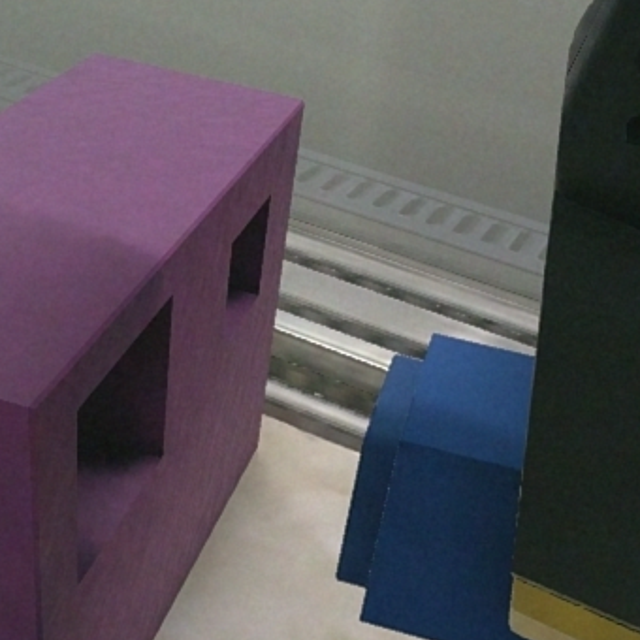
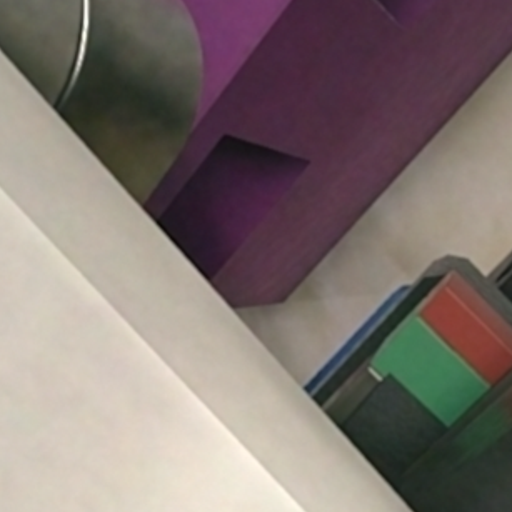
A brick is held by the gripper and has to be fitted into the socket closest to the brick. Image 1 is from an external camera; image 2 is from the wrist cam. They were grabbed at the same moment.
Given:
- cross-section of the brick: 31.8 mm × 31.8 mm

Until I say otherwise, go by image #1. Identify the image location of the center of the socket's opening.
[126, 437]

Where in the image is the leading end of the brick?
[365, 464]

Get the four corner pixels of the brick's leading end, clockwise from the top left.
[396, 345], [366, 485], [332, 589], [363, 437]

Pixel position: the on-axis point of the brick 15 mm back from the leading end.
[465, 490]

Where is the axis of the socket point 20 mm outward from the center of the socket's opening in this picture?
[253, 474]

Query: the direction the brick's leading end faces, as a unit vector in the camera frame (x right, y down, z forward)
[-0.96, -0.24, 0.15]

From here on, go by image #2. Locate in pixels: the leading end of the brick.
[369, 339]

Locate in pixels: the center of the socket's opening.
[216, 218]

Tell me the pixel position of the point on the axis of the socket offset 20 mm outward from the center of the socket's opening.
[291, 302]

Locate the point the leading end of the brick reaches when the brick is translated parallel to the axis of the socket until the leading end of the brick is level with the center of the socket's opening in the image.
[234, 188]

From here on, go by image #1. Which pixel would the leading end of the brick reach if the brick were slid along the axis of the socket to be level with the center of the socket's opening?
[145, 401]

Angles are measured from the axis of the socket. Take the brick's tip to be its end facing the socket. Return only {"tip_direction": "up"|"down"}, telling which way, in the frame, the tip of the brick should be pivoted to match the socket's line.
{"tip_direction": "up"}

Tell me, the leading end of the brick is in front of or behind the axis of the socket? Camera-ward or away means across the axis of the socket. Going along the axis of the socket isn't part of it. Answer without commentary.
Behind

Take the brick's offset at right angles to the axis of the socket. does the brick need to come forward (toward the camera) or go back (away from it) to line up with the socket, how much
forward, 4.1 mm

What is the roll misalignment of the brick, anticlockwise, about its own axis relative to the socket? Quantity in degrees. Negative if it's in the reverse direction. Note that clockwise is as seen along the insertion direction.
-4

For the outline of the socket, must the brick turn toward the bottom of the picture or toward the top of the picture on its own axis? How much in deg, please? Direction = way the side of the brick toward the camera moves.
4 degrees down

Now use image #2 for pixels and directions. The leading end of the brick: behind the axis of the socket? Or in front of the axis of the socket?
In front
